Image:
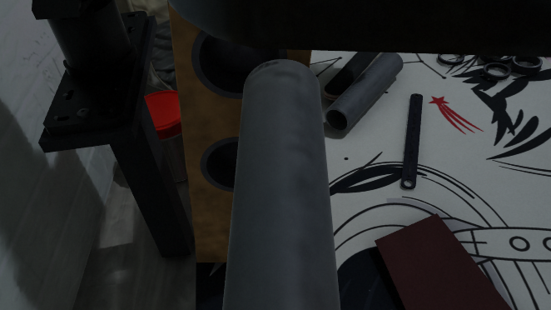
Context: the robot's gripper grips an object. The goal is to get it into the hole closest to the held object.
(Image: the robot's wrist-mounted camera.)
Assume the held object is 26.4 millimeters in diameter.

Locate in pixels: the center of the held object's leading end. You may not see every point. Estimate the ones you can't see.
(281, 91)

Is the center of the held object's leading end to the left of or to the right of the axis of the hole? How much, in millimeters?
right, 14 mm

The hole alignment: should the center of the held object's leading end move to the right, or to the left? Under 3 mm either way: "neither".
left

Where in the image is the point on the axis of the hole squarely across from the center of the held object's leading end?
(239, 93)

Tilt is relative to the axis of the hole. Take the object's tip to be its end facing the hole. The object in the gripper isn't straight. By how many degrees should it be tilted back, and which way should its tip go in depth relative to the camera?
2°, tip away from the camera

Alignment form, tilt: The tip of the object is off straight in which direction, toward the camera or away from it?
The tip is off straight by 2° toward the camera.

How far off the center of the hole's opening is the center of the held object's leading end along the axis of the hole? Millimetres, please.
22 mm

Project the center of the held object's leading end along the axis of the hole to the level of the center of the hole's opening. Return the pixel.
(277, 58)

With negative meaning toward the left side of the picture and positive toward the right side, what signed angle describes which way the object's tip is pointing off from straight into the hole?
+4°

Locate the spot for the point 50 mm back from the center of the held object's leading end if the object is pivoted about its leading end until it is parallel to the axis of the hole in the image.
(295, 199)

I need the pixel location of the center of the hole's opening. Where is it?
(239, 59)

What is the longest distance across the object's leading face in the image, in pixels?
76 px

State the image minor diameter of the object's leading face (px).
62 px
